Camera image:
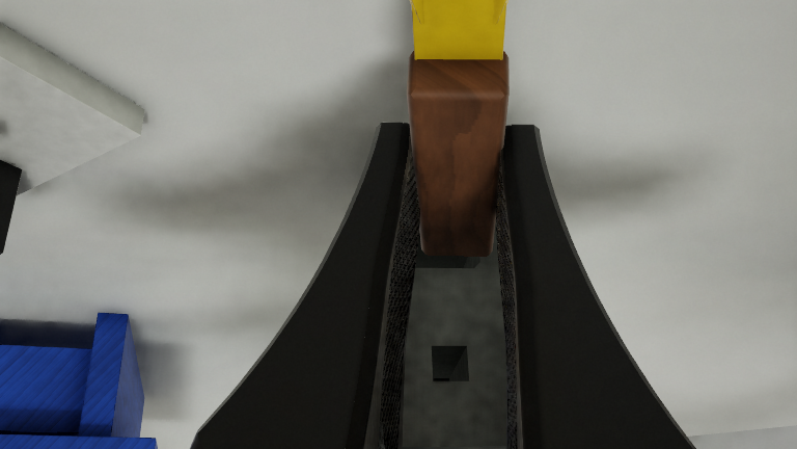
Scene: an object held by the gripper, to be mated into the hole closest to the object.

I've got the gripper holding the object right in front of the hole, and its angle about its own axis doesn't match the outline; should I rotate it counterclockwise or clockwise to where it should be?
Rotate it 4.8° counterclockwise.
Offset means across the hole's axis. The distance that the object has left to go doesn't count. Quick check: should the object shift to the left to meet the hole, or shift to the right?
It should shift to the left.
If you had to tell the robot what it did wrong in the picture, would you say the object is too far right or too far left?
I'd say it's too far right.
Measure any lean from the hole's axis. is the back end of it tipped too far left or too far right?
left
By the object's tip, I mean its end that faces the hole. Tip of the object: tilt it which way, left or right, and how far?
8.0° to the left
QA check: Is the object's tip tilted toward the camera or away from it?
The tip is tilted 3.4° away from the camera.
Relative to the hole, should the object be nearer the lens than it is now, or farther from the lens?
Farther
